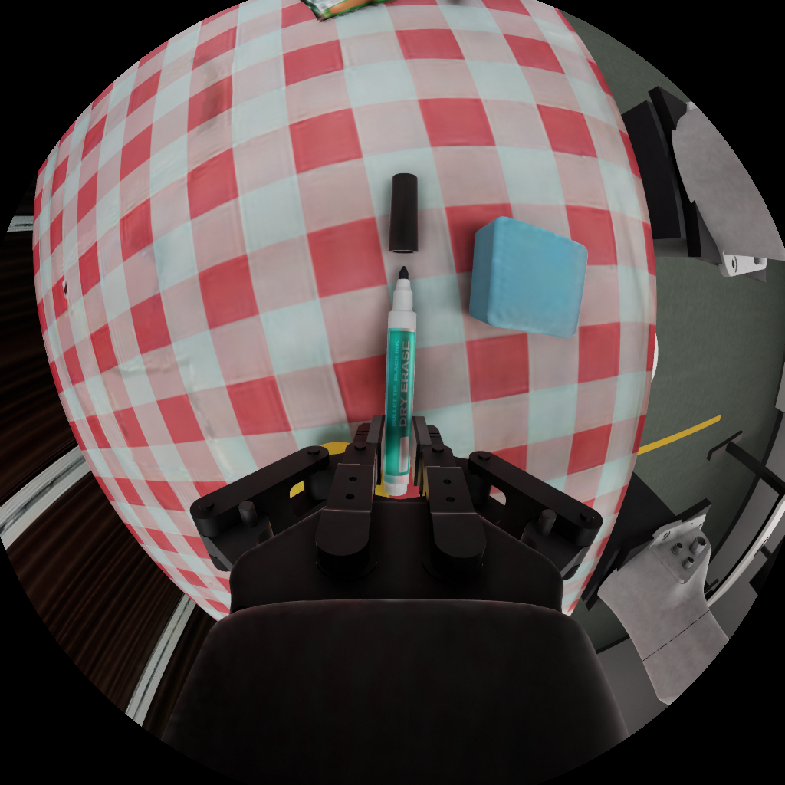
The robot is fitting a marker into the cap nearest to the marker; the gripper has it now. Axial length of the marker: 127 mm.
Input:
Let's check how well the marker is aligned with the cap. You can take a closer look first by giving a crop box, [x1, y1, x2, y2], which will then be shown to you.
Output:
[360, 240, 460, 340]
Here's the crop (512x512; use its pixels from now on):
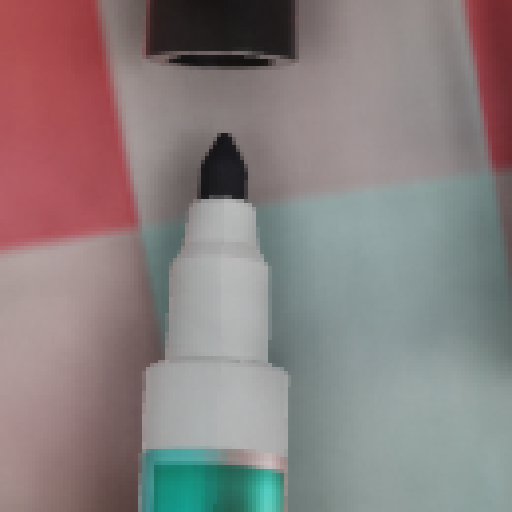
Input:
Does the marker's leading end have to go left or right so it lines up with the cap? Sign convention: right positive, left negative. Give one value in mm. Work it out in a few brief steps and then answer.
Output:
Leading end at [224, 134], cap at [221, 60]
Gap along the axis ≈ 7.8 mm
Pushed straight in, it lands at [226, 63]
Its miss has a component of 5.3 px right
Scale that way ≈ 9.53 px/mm
Offset = 5.3 / 9.53 = 0.6 mm
Answer: -0.6
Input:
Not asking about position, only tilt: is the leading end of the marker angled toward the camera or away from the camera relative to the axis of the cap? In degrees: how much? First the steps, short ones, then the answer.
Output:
If it were straight, the marker would be seen about 85° from end-on
It's seen about 71° from end-on
Its tail end leans 85 - 71 = 14° toward the camera, so its leading end points away from the camera
Answer: 14° away
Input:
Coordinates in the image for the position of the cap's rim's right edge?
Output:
[274, 62]
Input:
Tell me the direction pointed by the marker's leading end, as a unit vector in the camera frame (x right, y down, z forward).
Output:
[0.04, -0.99, -0.11]
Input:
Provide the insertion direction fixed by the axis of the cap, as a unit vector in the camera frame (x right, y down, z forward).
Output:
[0.02, -0.94, -0.35]
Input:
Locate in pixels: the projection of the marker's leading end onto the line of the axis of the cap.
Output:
[219, 132]
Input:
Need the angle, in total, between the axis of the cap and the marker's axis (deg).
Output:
14
